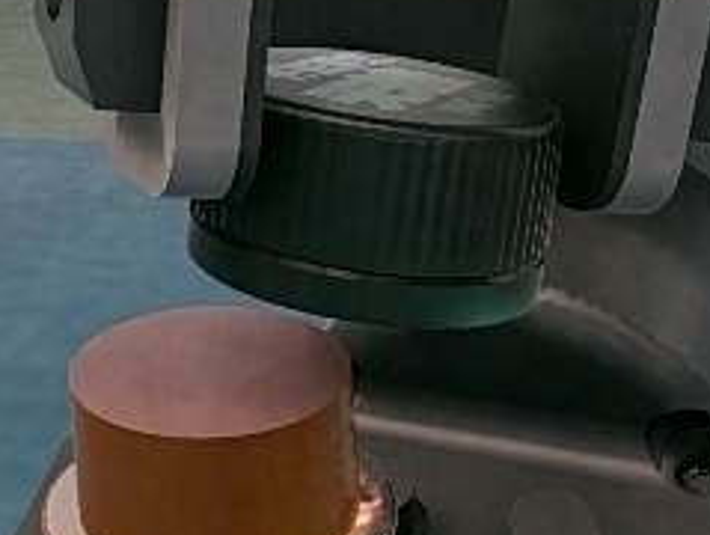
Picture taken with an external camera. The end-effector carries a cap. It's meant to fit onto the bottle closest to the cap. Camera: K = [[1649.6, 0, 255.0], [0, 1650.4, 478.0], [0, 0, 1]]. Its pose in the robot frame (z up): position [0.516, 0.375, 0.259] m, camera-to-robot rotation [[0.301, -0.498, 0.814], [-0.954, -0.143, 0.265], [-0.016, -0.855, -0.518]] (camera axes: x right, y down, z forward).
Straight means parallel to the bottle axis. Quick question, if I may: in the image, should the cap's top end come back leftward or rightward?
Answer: It should come back 8° leftward.
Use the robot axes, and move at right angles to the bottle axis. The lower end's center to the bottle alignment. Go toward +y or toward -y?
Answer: +y
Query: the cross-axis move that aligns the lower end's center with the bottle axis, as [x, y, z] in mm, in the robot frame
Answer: [-6.0, 12.1, 0.0]
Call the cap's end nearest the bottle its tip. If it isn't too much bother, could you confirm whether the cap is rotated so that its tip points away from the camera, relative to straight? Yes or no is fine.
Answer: No
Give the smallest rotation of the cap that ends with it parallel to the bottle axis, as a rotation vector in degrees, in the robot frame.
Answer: [-6, -9, 0]
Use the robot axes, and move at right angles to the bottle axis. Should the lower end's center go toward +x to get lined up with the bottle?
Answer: No
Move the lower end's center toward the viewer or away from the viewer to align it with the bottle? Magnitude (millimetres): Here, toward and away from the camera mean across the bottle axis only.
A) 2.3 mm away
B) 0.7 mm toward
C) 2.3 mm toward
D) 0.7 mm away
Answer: C
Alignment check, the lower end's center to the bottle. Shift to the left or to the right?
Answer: Left
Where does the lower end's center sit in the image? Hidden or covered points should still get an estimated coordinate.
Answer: (361, 267)
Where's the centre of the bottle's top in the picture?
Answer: (210, 366)
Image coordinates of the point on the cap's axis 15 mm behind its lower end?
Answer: (388, 95)
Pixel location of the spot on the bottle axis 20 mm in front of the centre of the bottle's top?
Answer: (203, 149)
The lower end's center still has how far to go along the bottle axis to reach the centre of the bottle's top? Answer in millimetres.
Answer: 8.3 mm
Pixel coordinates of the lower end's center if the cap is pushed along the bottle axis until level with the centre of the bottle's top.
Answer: (360, 353)
